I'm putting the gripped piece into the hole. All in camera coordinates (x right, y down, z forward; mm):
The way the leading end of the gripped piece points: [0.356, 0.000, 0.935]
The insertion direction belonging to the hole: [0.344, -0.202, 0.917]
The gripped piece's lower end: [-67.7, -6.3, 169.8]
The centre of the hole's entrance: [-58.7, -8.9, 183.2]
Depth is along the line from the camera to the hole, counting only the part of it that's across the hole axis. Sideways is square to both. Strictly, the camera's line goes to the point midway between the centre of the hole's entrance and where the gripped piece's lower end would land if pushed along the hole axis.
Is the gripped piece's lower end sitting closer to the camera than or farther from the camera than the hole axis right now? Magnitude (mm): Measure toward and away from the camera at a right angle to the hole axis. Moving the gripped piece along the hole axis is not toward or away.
farther, 4 mm
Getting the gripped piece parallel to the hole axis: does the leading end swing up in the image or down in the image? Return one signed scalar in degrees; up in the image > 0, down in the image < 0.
11.5
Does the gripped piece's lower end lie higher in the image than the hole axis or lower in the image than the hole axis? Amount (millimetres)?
higher, 1 mm
